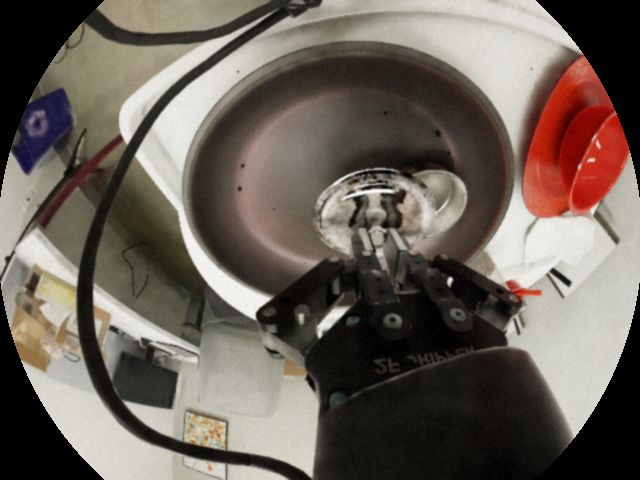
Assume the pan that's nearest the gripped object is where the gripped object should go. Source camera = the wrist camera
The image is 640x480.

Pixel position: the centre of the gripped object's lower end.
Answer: (375, 220)

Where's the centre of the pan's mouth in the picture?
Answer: (359, 241)

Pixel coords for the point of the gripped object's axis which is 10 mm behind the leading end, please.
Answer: (376, 230)

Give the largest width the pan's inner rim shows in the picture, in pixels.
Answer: 324

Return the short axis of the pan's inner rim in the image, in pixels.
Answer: 251

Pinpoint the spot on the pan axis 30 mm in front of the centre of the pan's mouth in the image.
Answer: (363, 270)

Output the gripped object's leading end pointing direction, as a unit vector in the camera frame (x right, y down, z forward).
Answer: [0.07, -0.78, 0.63]

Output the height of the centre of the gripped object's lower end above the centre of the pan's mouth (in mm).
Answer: 5

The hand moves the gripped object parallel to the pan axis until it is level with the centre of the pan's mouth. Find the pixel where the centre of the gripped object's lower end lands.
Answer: (374, 216)

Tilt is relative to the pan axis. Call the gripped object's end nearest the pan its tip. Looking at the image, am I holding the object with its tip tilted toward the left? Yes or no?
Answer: No

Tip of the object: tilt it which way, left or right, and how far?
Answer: 4° to the left

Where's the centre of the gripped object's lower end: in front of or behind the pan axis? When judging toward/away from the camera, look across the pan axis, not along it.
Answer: In front

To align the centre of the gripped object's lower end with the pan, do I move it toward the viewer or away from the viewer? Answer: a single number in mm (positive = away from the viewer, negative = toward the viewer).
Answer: 28
